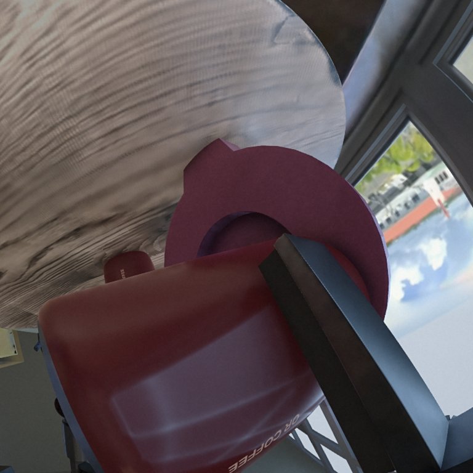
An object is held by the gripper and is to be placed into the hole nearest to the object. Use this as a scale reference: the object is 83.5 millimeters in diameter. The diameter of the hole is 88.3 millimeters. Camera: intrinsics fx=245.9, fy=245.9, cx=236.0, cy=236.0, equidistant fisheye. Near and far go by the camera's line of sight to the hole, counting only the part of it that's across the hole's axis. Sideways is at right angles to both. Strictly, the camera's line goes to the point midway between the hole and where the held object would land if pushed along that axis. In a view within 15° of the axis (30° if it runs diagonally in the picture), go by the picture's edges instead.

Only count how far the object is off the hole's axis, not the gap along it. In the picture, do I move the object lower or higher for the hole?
Move it higher in the picture.
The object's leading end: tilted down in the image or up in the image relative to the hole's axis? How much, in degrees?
1 deg up
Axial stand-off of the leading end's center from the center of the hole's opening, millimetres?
1.8 mm
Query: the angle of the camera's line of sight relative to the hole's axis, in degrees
38
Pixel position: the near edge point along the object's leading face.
[365, 284]
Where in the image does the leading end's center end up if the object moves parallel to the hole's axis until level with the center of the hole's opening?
[295, 312]
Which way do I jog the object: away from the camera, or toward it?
away
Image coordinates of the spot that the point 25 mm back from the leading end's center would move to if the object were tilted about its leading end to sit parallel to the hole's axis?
[270, 328]
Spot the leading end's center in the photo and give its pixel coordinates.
[294, 313]
